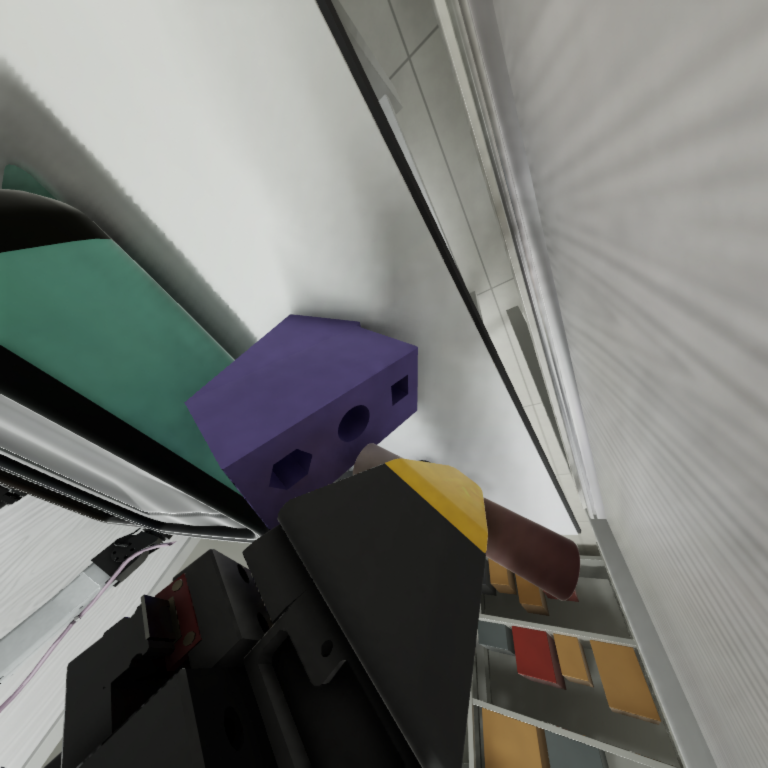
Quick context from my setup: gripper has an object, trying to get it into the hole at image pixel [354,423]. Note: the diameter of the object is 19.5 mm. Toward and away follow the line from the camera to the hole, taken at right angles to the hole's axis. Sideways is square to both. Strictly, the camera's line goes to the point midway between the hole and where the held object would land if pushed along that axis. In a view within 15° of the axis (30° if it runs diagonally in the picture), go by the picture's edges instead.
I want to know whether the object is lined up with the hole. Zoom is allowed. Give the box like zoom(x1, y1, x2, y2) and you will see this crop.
zoom(290, 370, 460, 540)
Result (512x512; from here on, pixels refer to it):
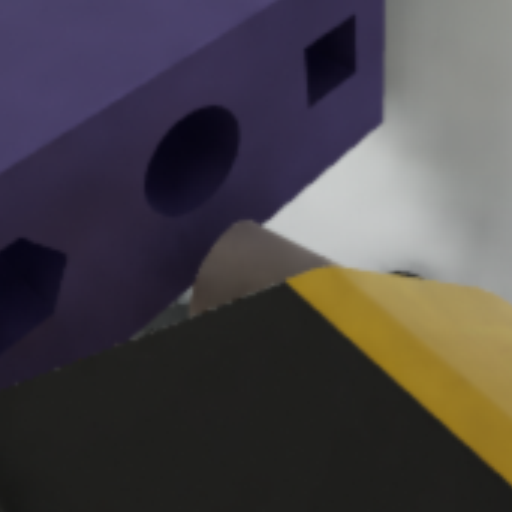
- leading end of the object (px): (221, 272)
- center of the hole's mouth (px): (194, 161)
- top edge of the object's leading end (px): (249, 219)
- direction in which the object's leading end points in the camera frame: [-0.85, -0.31, 0.42]
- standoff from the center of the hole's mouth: 9.0 mm
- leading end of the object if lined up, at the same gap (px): (231, 187)
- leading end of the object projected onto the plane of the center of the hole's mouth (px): (187, 244)
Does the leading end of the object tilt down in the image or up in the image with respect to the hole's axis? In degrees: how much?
down, 10°
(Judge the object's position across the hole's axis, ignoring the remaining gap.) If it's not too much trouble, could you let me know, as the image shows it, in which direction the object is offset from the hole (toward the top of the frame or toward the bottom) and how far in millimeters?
Toward the bottom of the frame, 11.6 mm
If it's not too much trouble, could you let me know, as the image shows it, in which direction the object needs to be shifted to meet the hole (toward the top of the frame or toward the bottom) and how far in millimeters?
Toward the top of the frame, 11.6 mm
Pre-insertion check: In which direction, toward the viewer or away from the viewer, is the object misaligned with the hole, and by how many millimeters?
Away from the viewer, 12.9 mm
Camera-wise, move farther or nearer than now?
Nearer
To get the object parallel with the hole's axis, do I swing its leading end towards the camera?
no
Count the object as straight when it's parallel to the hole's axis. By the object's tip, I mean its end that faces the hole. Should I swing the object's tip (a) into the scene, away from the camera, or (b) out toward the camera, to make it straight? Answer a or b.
a
